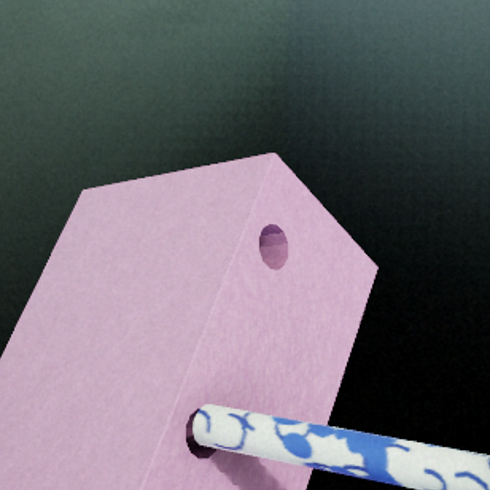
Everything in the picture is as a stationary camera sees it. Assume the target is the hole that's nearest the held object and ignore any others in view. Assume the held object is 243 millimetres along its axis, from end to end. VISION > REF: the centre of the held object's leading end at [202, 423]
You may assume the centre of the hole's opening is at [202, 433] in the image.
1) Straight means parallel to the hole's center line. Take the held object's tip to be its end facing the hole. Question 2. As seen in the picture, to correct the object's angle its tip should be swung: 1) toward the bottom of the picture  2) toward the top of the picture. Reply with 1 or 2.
1

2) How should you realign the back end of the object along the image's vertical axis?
Tilt it up

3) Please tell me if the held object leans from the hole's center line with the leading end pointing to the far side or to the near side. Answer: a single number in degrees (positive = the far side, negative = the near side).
-6.5

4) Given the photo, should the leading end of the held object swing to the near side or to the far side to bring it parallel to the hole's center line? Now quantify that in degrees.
Far side, 6.5 degrees

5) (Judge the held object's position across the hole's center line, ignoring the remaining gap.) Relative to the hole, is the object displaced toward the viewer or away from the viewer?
Toward the viewer

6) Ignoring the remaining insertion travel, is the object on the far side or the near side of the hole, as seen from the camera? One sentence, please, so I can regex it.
It is on the near side.

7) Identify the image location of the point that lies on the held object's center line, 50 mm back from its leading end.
[462, 474]

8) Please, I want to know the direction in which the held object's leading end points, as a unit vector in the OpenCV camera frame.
[-0.86, -0.08, 0.50]

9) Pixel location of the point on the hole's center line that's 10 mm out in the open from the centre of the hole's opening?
[246, 431]

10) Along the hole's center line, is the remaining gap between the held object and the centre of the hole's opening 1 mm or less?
Yes

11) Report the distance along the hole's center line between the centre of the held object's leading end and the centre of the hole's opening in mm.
0.7 mm

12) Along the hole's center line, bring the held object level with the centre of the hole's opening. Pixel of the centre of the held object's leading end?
[199, 424]
